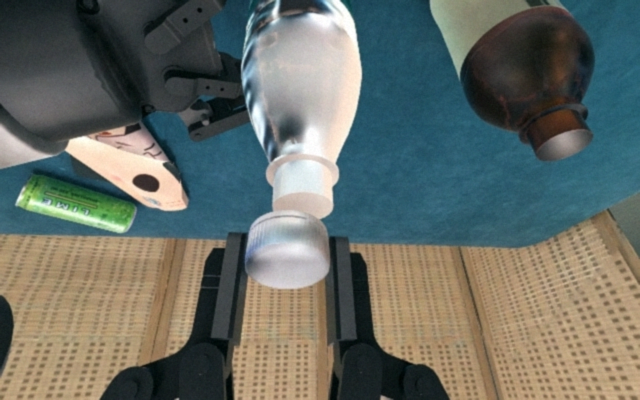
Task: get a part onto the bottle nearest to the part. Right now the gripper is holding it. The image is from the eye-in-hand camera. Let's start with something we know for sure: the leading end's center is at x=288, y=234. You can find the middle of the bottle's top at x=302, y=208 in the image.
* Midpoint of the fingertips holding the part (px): x=288, y=257
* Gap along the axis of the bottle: 9 mm
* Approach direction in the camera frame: [-0.03, -0.86, 0.51]
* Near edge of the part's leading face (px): x=288, y=209

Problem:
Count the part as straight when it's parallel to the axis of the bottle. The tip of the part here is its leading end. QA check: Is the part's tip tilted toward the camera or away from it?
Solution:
The tip is tilted 11° away from the camera.
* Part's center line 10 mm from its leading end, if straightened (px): x=288, y=257
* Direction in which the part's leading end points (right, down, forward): [-0.04, -0.74, 0.67]

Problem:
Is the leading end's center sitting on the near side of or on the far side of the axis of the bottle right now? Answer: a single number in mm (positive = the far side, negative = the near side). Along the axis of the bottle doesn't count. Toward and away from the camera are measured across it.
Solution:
+7

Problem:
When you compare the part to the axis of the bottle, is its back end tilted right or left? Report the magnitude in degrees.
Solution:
1° left
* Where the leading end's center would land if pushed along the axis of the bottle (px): x=289, y=216
